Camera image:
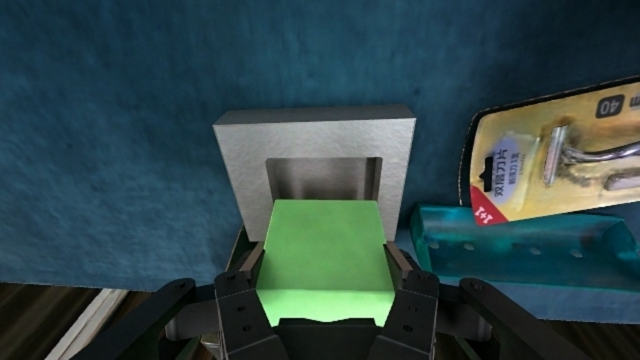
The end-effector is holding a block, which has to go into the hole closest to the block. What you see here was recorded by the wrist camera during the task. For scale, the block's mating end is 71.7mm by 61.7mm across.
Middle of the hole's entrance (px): (324, 198)
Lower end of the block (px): (325, 228)
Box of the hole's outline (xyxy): [263, 155, 383, 230]
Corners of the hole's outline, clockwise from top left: (263, 158), (383, 155), (374, 230), (278, 230)
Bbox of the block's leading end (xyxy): [274, 197, 376, 254]
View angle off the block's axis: 48°
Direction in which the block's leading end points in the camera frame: [0.05, -0.60, 0.80]
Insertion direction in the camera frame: [0.04, -0.57, 0.82]
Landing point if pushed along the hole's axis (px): (325, 224)

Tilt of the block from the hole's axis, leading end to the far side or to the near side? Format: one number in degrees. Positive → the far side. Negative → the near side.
-2

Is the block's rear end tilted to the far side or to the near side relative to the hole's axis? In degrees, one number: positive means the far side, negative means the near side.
2

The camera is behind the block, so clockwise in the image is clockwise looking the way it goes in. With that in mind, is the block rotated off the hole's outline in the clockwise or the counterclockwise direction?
It's rotated off in the clockwise direction.

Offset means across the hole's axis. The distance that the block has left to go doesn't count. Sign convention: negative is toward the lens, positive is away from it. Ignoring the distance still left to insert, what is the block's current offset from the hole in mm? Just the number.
26.7

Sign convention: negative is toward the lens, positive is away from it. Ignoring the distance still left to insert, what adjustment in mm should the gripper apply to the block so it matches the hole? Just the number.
-26.7
